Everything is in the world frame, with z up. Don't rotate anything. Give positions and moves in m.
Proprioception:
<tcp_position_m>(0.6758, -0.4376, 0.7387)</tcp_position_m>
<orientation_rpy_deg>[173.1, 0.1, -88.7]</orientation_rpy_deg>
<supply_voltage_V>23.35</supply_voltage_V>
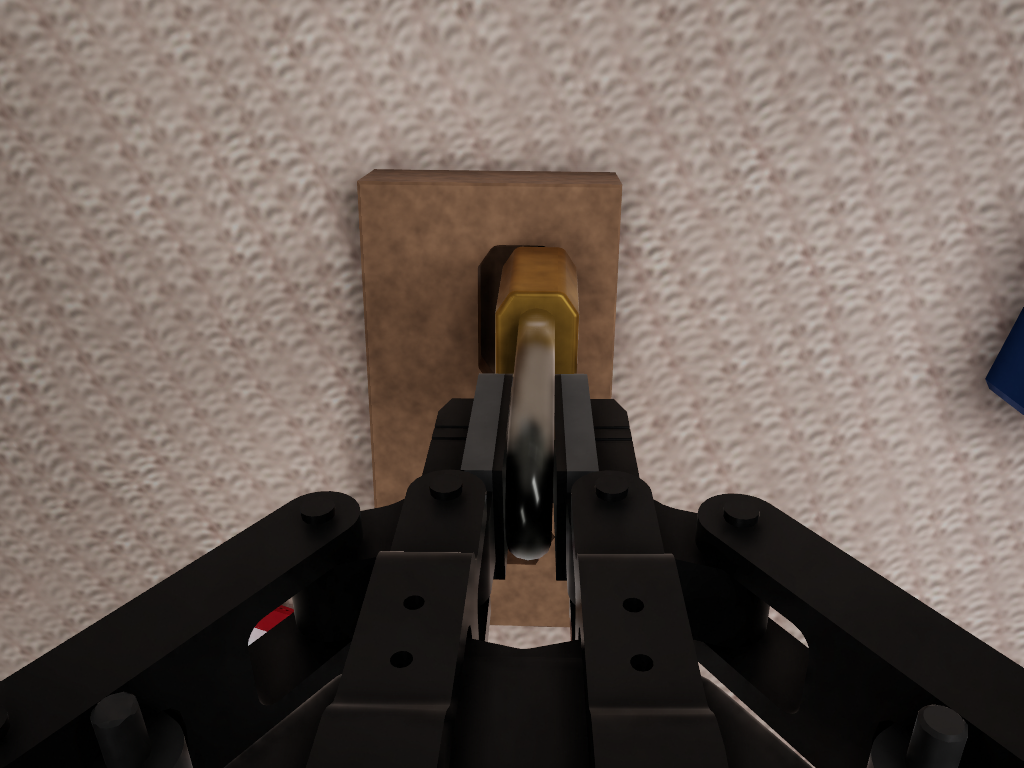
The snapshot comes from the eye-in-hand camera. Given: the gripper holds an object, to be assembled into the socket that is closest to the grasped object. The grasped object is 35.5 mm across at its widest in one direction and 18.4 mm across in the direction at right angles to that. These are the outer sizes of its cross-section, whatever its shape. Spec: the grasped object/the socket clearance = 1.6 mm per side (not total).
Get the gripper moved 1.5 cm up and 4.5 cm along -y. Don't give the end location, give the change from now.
(0.0000, -0.0450, 0.0150)
